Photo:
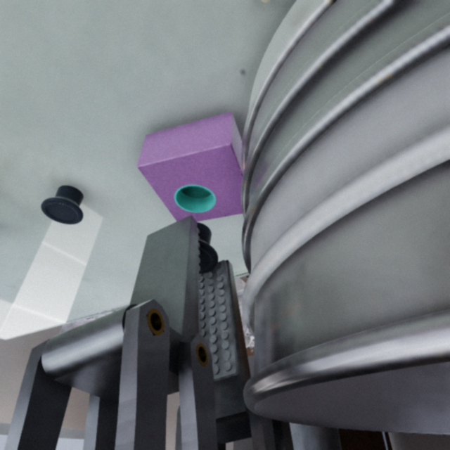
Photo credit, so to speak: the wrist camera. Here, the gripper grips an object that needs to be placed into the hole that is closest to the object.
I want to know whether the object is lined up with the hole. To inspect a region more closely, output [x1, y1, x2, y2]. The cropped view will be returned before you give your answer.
[170, 170, 270, 270]
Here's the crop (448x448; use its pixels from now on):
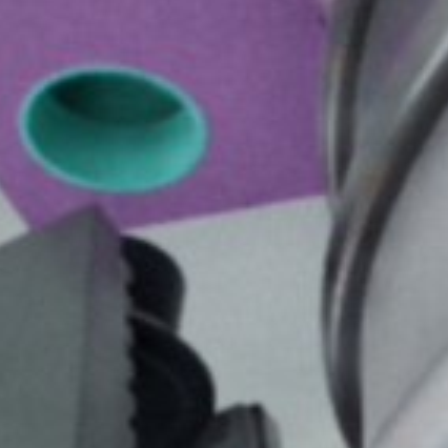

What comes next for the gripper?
Swing the object's tail end 6 degrees to the far side, pivoting on its leading end. Move the object 2 mm left. Then push it straight in.

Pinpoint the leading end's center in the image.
(113, 281)

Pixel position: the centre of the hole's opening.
(111, 131)

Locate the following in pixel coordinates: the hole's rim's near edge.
(118, 72)

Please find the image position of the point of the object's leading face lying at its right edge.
(186, 291)

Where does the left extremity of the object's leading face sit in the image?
(41, 271)

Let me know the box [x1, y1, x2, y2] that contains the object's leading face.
[41, 230, 186, 328]

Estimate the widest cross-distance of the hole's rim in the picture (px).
171 px

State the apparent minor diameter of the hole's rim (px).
113 px

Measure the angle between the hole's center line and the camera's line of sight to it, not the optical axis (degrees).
49 degrees

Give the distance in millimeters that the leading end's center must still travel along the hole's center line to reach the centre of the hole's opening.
22 mm

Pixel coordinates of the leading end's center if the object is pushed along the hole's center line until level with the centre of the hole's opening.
(130, 133)

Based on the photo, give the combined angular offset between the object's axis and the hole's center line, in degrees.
7 degrees
